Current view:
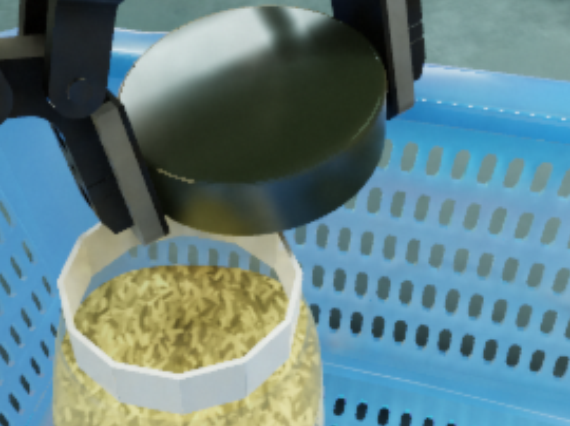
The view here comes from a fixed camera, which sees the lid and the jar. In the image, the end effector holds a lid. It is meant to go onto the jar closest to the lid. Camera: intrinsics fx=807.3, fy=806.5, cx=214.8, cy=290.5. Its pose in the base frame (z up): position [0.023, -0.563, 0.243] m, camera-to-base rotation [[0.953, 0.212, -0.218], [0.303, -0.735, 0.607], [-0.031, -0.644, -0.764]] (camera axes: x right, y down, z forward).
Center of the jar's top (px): (179, 276)
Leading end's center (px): (255, 140)
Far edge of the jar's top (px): (179, 193)
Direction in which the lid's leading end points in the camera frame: [0.15, 0.59, 0.79]
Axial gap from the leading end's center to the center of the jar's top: 11 mm
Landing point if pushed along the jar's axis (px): (255, 174)
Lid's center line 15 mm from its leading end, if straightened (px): (256, 91)

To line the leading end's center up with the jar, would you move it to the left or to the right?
Left

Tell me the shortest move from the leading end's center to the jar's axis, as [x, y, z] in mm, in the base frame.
[-7.4, -39.5, 0.0]

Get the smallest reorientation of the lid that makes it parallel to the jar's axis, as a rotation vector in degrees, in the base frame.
[-5, 5, 0]

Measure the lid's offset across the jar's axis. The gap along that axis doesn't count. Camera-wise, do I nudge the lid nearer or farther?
nearer

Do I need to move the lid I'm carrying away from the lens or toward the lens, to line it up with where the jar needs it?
I need to move it toward the lens.

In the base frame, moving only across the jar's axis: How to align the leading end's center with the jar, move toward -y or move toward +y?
-y

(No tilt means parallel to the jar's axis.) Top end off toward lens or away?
toward

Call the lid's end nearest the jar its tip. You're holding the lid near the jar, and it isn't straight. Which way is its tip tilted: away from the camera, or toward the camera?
away

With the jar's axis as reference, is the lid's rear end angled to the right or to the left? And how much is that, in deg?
Left, 6.9°
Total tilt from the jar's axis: 7.7°
